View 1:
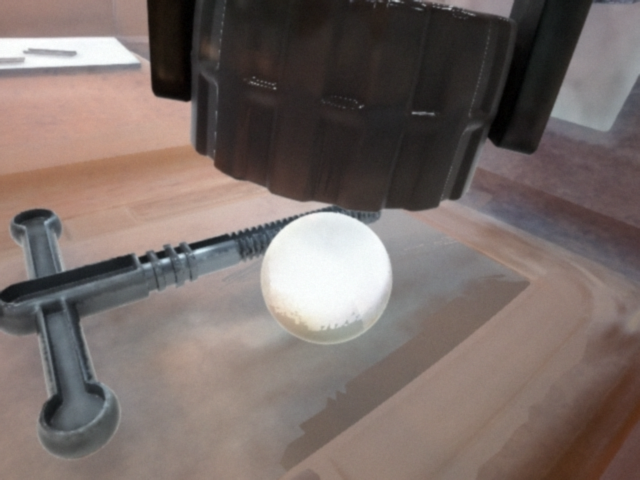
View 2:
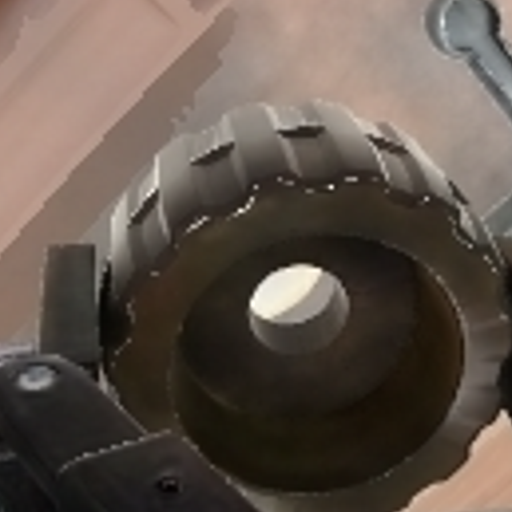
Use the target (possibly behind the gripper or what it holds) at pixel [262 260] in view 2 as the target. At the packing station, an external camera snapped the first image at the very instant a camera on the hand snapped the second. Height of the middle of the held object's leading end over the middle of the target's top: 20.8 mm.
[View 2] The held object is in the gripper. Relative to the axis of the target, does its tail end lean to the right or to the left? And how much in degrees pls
left, 8°
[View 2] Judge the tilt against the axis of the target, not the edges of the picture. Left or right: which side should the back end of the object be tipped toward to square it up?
Right
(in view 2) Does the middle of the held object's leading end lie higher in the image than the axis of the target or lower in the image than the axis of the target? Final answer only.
higher
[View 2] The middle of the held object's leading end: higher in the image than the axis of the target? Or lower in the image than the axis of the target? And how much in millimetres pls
higher, 3.7 mm
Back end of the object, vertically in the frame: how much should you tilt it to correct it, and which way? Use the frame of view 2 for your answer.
4°, up
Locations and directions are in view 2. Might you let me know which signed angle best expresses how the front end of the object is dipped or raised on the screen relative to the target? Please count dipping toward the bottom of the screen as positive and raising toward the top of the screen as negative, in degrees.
-4°
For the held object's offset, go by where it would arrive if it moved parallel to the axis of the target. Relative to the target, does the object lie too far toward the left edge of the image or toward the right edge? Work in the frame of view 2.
It lies too far toward the left edge.
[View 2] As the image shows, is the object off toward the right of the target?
No
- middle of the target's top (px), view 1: [327, 222]
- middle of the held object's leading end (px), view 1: [332, 150]
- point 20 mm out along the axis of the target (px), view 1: [328, 148]
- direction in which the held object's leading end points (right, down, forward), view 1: [-0.16, 0.85, 0.50]
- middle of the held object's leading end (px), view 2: [288, 280]
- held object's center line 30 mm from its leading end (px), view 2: [317, 367]
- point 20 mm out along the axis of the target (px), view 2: [293, 299]
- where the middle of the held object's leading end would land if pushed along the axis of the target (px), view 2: [256, 241]
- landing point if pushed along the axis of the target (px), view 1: [330, 229]
